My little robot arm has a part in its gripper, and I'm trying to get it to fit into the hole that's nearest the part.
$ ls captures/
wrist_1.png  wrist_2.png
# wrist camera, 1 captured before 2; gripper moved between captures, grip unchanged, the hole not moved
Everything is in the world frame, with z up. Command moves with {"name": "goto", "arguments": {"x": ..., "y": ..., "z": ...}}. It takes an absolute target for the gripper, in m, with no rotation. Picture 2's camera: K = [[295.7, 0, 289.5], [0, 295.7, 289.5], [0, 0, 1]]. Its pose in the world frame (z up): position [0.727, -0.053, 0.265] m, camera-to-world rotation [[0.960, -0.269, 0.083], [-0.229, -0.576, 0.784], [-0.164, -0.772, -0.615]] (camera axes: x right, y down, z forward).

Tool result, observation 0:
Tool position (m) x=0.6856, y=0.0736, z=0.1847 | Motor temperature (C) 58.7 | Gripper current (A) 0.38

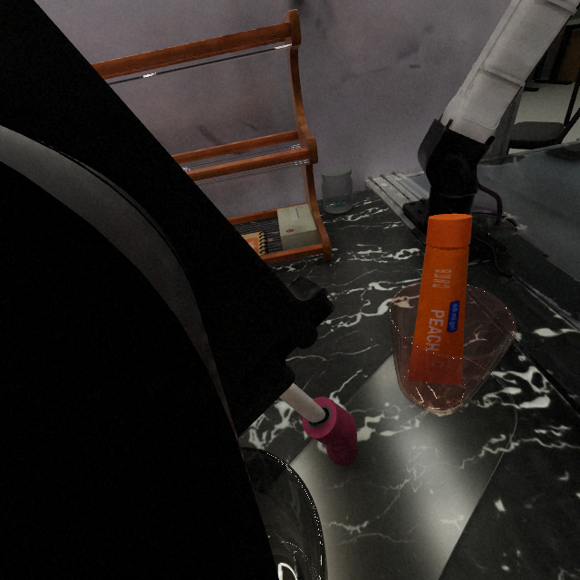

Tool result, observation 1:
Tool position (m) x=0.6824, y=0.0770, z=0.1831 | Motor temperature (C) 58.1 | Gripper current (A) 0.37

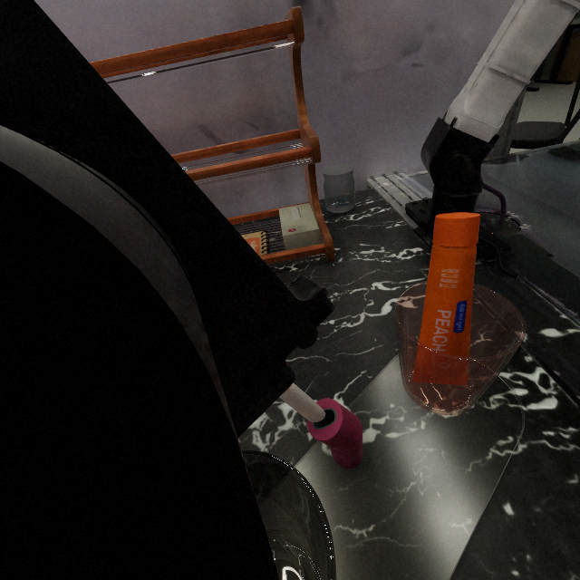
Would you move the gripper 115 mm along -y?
{"name": "goto", "arguments": {"x": 0.6824, "y": -0.0380, "z": 0.1831}}

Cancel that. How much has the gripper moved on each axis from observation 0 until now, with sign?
x=-0.0032, y=0.0034, z=-0.0016
